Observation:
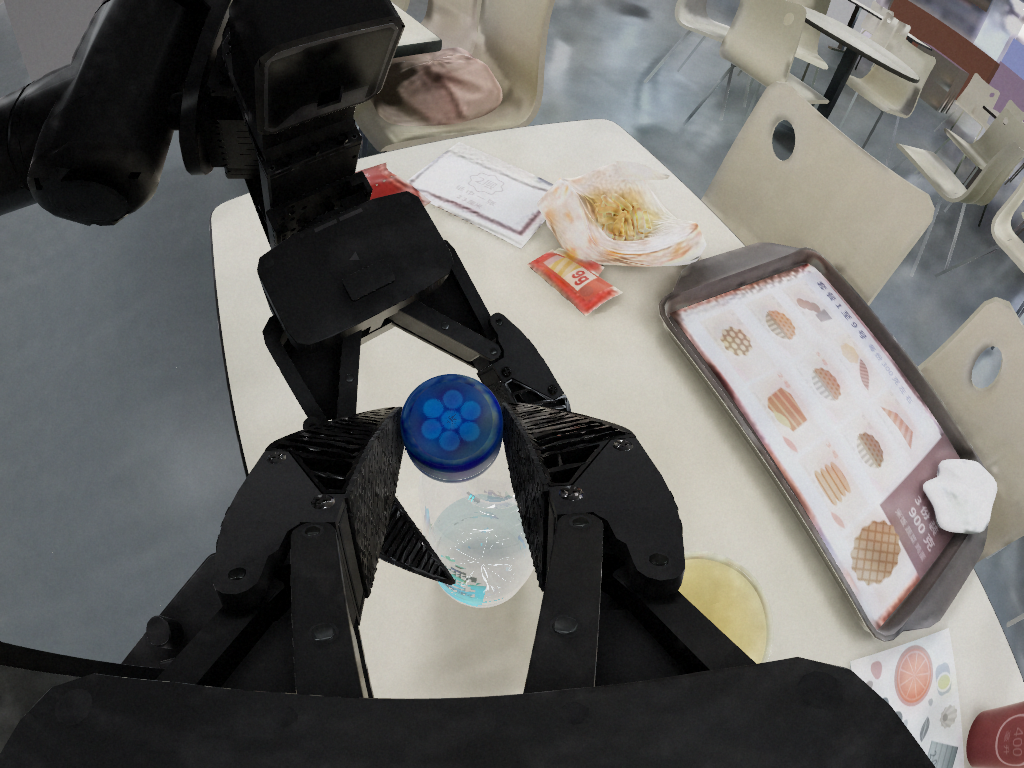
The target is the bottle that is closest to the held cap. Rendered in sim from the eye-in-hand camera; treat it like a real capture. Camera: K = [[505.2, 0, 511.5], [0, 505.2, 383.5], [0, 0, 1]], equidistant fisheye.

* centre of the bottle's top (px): [496, 450]
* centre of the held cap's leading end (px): [453, 435]
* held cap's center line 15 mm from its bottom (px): [451, 421]
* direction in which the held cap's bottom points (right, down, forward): [-0.07, 0.38, 0.92]
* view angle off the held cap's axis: 16 degrees
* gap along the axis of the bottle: 11 mm
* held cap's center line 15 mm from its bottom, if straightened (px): [452, 413]
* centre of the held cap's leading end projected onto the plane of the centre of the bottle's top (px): [453, 449]

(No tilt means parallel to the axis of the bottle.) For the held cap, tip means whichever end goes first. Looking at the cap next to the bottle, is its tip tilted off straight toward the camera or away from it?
Its tip is tilted off away from the camera.

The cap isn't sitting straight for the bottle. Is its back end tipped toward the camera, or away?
Toward
